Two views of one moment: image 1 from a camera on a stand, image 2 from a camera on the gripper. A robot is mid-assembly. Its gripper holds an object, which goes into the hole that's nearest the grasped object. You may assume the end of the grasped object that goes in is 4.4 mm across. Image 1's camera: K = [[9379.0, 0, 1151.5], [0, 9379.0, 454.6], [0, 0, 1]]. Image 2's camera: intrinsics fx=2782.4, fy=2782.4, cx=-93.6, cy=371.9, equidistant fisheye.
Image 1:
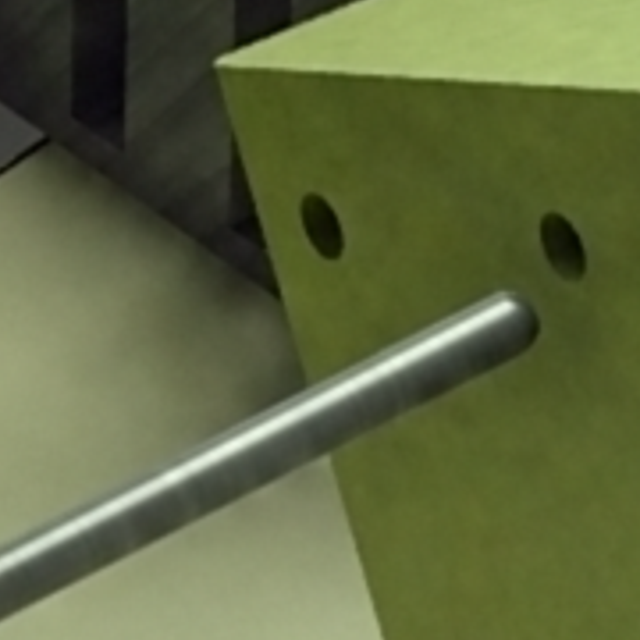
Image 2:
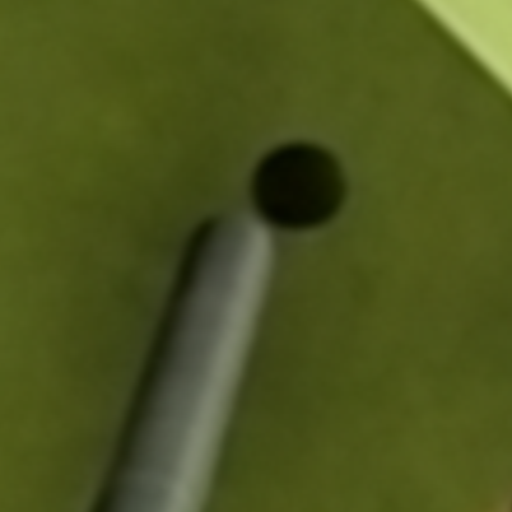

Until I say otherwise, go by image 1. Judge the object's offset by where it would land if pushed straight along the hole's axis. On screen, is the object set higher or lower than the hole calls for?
lower

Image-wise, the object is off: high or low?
Low

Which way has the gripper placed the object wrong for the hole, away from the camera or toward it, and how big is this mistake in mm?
Away from the camera, 2 mm.

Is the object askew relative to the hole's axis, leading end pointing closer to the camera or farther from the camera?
Closer

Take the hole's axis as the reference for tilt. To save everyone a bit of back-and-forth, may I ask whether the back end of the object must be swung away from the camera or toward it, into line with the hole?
Toward

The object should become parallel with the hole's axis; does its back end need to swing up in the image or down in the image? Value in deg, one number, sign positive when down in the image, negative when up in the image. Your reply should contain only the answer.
-3

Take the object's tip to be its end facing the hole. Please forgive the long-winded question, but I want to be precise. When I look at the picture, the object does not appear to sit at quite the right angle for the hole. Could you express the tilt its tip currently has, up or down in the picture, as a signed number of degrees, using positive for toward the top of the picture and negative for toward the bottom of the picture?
+3°
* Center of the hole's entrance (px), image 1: (562, 247)
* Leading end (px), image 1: (534, 311)
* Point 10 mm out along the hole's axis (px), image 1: (441, 299)
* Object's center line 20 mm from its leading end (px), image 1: (277, 442)
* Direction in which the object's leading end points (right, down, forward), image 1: [0.81, -0.43, 0.40]
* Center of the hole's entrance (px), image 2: (299, 186)
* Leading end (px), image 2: (234, 238)
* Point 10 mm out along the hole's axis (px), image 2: (310, 276)
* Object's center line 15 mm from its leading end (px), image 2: (190, 374)
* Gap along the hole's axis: 0.003 m
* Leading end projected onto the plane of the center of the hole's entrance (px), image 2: (232, 215)
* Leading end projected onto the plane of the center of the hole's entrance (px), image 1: (567, 297)
